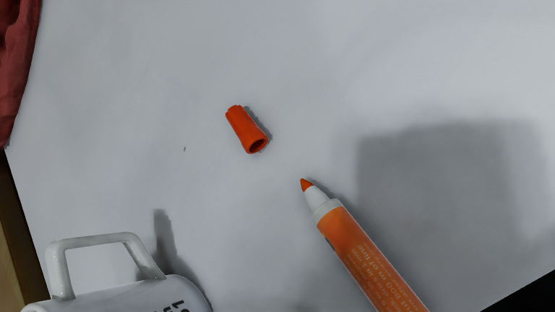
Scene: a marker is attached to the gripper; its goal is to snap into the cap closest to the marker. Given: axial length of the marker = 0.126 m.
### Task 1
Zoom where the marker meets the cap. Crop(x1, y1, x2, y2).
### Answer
crop(230, 110, 370, 250)
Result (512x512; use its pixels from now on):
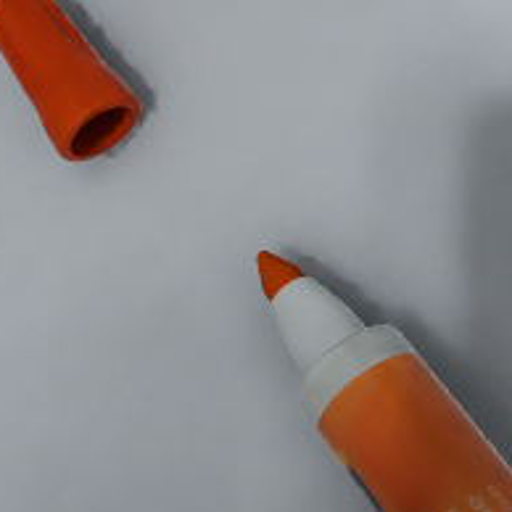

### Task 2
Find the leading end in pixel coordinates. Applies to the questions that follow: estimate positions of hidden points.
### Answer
[259, 252]

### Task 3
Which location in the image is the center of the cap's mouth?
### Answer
[101, 131]

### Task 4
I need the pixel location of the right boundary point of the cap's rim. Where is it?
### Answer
[131, 110]

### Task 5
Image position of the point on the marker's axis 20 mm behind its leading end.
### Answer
[340, 357]

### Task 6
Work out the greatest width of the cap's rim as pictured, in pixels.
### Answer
73 px

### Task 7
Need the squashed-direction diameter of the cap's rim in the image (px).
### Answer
32 px

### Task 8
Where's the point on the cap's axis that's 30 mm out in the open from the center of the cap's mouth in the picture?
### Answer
[209, 285]

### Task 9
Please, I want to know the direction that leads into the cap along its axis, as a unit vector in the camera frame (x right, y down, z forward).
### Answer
[-0.54, -0.75, 0.39]

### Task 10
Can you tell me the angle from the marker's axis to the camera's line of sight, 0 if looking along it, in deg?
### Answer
60 degrees

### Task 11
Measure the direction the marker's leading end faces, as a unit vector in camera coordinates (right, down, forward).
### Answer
[-0.49, -0.65, 0.58]

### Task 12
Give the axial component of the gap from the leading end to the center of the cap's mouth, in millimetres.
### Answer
31.1 mm

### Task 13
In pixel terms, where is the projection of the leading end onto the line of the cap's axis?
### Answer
[214, 291]

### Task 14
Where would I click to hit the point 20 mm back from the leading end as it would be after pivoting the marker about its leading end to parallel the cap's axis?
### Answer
[343, 366]

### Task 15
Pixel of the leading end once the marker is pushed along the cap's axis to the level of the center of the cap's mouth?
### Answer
[142, 92]

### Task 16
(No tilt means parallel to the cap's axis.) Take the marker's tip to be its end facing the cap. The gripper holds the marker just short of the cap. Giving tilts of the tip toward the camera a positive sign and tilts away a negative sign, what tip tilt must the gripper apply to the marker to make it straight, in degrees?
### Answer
+12°

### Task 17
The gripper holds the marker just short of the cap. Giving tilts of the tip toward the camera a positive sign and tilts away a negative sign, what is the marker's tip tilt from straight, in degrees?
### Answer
-12°

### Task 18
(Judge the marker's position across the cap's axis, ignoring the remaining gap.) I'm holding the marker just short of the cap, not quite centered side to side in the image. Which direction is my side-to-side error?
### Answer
Rightward.

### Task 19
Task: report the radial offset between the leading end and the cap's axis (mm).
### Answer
8.9 mm
